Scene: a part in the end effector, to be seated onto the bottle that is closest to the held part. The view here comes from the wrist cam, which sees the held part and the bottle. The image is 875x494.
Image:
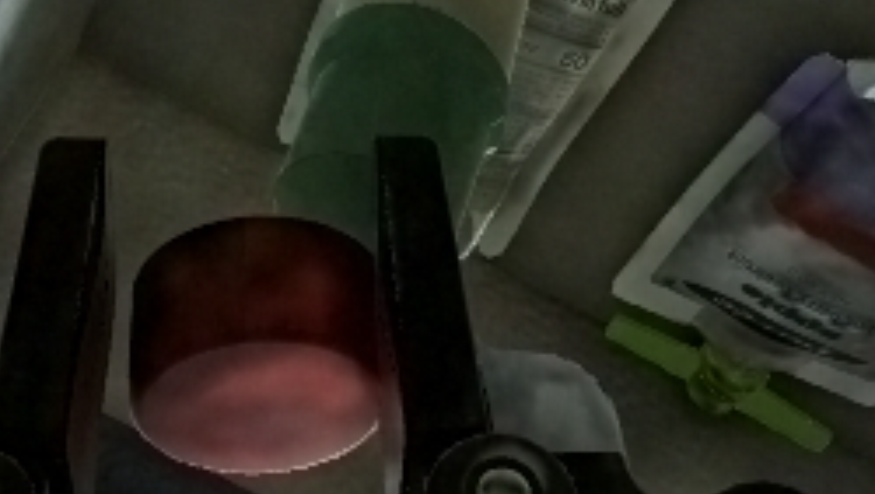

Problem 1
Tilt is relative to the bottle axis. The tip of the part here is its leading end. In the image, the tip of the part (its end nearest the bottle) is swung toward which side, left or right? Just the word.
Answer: left
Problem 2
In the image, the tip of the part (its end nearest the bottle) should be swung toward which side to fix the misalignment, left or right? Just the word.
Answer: right
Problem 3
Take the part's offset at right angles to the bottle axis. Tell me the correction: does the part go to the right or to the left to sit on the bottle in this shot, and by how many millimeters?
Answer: To the right, 7.6 millimeters
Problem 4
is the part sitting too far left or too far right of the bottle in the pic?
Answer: too far left
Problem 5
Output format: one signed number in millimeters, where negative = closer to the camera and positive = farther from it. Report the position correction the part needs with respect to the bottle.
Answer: -2.2
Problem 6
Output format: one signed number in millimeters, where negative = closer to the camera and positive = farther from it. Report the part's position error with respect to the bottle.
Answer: 2.2
